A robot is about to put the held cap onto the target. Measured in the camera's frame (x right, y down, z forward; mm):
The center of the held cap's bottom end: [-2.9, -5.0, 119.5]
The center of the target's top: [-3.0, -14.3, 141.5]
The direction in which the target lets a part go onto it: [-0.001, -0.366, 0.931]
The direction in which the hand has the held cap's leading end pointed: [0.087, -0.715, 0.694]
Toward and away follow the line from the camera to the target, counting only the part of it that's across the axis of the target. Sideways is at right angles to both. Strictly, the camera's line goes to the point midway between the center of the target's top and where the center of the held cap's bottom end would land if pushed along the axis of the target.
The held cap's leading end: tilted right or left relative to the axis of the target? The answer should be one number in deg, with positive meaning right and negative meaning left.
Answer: 3

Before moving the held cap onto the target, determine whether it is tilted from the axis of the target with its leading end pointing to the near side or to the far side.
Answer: near side

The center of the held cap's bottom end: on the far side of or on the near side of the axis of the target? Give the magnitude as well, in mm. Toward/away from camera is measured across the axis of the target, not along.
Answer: far side, 0.6 mm
